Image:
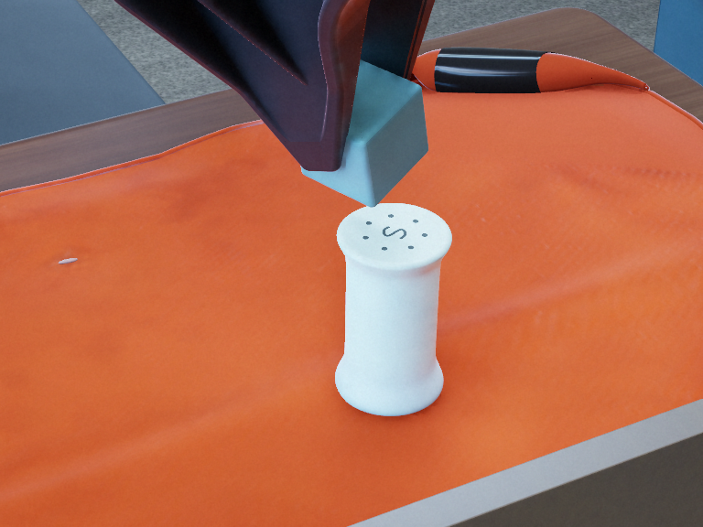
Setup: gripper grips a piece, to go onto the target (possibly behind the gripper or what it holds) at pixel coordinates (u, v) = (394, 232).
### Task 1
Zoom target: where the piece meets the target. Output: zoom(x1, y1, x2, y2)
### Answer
zoom(220, 40, 550, 370)
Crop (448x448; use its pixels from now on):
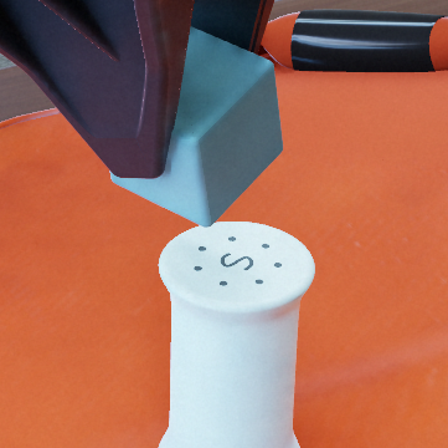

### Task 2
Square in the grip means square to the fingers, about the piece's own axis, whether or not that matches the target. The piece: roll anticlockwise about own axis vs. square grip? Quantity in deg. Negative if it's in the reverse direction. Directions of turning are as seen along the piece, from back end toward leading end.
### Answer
-2

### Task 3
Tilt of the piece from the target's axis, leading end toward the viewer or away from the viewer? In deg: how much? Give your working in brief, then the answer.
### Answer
If it were straight, the piece would be seen about 58° from end-on
It's seen about 45° from end-on
Its back end leans 58 - 45 = 13° toward the viewer, so its leading end points away from the viewer
=> Away, 13 degrees

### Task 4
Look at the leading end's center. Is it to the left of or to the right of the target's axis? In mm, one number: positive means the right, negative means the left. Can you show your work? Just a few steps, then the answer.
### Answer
Leading end at [198, 167], target at [236, 261]
Gap along the axis ≈ 17.7 mm
Pushed straight on, it lands at [196, 247]
Its miss has a component of 41.0 px to the left
Scale that way ≈ 5.32 px/mm
Offset = 41.0 / 5.32 = 7.7 mm
=> -7.7

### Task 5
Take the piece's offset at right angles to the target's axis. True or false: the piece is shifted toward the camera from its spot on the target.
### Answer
False

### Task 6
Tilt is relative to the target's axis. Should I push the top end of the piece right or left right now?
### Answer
Right

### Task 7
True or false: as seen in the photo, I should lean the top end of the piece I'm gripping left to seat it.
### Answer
False
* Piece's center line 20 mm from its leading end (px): [185, 88]
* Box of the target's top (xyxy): [158, 218, 315, 306]
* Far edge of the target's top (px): [237, 218]
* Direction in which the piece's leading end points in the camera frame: [0.12, 0.65, 0.75]
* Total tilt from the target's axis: 16 degrees
